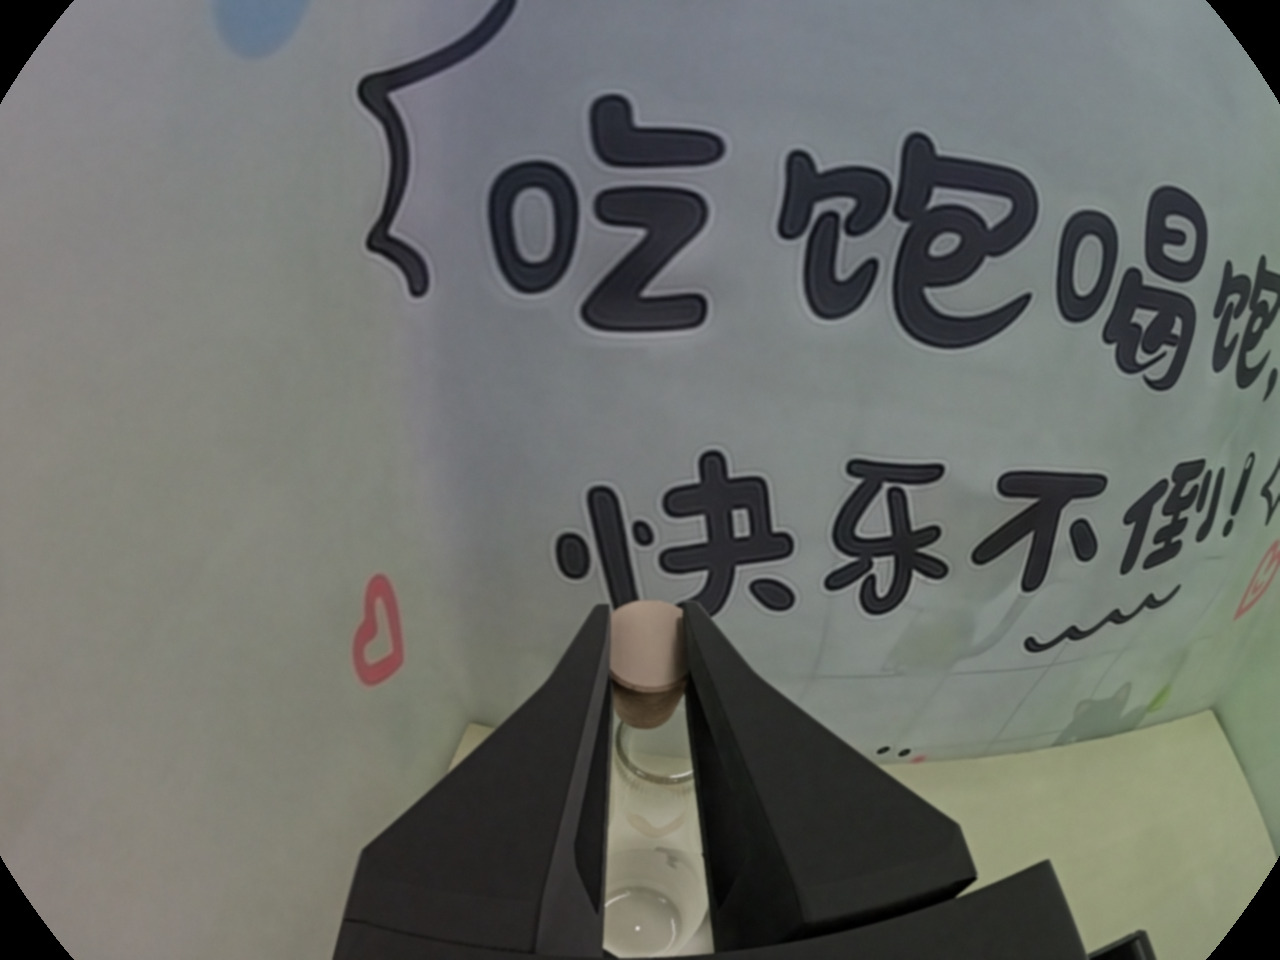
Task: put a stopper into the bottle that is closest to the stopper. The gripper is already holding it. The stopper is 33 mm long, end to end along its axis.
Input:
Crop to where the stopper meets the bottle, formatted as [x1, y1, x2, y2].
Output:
[510, 580, 830, 900]
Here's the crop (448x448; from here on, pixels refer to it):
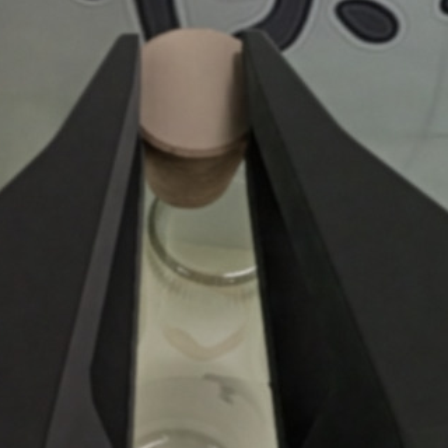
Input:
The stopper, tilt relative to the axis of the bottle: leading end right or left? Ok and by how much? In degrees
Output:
1 deg left
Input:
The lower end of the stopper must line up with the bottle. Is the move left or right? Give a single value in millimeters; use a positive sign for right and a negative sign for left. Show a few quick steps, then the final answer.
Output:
Leading end at [188, 170], bottle at [220, 220]
Gap along the axis ≈ 6.6 mm
Pushed straight in, it lands at [187, 188]
Its miss has a component of 35.9 px left
Scale that way ≈ 5.19 px/mm
Offset = 35.9 / 5.19 = 6.9 mm
Answer: 6.9
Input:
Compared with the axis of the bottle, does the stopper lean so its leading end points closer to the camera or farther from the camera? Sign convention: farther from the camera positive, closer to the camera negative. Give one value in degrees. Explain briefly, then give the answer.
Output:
If it were straight, the stopper would be seen about 35° from end-on
It's seen about 23° from end-on
Its upper end leans 35 - 23 = 12° closer to the camera, so its leading end points farther from the camera
Answer: 12
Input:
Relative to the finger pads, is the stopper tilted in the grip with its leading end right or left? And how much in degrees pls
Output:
2 deg left
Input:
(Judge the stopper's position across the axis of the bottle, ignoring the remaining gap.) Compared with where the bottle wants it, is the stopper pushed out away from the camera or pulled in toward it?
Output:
Pushed out
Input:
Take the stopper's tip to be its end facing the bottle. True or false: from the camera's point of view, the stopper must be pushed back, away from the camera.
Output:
False
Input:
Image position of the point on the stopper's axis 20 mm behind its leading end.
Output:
[192, 125]
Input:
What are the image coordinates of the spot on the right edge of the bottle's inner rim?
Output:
[278, 223]
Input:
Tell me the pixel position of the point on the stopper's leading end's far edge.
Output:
[192, 131]
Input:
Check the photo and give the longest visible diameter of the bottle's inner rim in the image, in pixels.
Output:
115
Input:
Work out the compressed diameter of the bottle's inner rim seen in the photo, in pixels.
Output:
94
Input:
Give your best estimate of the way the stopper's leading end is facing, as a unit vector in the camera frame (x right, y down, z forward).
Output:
[-0.03, 0.73, 0.68]
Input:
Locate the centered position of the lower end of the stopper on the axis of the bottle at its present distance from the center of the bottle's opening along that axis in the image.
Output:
[222, 202]
